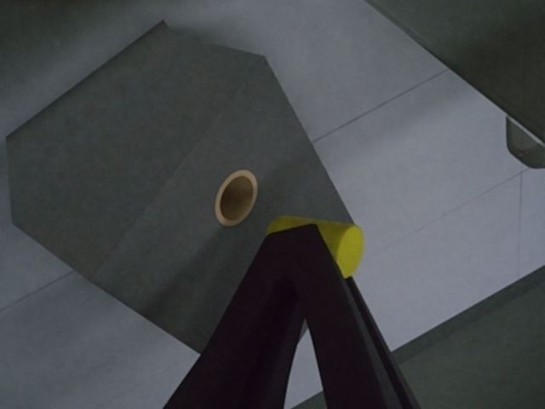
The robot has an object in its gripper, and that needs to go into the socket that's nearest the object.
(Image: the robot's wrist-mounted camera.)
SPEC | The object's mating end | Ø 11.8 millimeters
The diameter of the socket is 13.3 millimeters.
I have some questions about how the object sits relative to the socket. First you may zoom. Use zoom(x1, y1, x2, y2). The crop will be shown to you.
zoom(140, 100, 380, 340)
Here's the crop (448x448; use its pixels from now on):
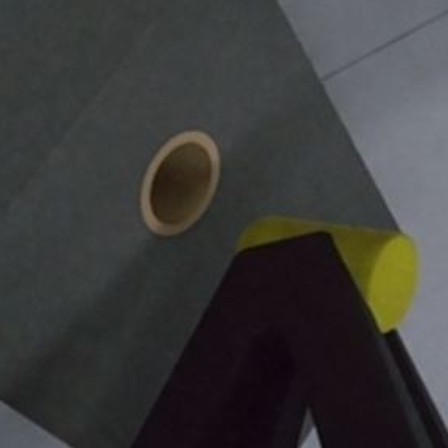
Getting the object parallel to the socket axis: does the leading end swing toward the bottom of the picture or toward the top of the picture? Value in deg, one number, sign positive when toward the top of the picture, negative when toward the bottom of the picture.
+9.8
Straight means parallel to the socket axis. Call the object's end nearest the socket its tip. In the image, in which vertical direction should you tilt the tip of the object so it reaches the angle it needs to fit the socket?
Up
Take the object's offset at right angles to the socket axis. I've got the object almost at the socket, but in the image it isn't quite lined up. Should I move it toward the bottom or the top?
top
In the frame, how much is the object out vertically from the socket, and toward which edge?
4.5 mm, toward the bottom edge
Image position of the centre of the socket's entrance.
[181, 183]
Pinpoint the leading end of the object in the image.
[244, 247]
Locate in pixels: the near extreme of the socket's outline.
[155, 171]
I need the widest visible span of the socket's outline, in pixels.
88
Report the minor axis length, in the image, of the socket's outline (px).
56
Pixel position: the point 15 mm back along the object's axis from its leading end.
[332, 268]
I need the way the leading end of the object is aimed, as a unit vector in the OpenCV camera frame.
[-0.79, -0.16, 0.58]
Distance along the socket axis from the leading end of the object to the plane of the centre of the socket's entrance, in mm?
15.1 mm
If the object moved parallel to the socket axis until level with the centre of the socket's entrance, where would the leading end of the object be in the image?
[170, 211]
